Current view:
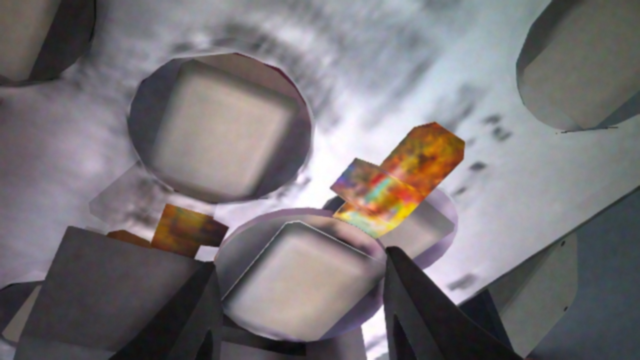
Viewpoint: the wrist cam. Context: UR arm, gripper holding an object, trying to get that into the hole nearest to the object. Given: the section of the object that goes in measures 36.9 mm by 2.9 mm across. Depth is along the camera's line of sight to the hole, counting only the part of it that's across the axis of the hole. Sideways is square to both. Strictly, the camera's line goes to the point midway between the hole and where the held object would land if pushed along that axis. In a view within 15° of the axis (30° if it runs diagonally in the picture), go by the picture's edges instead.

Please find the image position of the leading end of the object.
(258, 331)

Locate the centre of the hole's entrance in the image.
(240, 337)

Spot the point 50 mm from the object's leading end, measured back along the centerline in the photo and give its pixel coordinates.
(378, 199)

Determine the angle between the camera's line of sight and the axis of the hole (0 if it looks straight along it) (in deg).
39 deg

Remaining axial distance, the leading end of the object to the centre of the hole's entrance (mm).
5.9 mm

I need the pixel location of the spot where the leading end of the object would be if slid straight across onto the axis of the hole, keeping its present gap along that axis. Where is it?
(249, 324)

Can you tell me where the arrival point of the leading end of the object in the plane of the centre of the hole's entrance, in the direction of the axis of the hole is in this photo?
(248, 343)

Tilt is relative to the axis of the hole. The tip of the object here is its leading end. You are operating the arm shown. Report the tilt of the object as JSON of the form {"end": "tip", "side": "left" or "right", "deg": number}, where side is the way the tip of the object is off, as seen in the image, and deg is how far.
{"end": "tip", "side": "left", "deg": 4}

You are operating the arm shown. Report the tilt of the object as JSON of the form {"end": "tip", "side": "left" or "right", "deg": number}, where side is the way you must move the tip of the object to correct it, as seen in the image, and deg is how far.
{"end": "tip", "side": "right", "deg": 4}

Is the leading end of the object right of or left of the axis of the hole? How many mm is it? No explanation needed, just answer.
right, 2.8 mm

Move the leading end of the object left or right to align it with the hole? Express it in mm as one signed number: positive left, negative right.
2.8

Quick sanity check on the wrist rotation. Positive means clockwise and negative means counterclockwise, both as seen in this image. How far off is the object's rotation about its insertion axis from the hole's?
5°

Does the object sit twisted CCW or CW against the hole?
It sits twisted 5° CW.

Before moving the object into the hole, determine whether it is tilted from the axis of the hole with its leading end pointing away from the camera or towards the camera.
towards

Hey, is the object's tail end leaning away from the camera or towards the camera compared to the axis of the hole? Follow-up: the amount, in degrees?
away, 3 deg
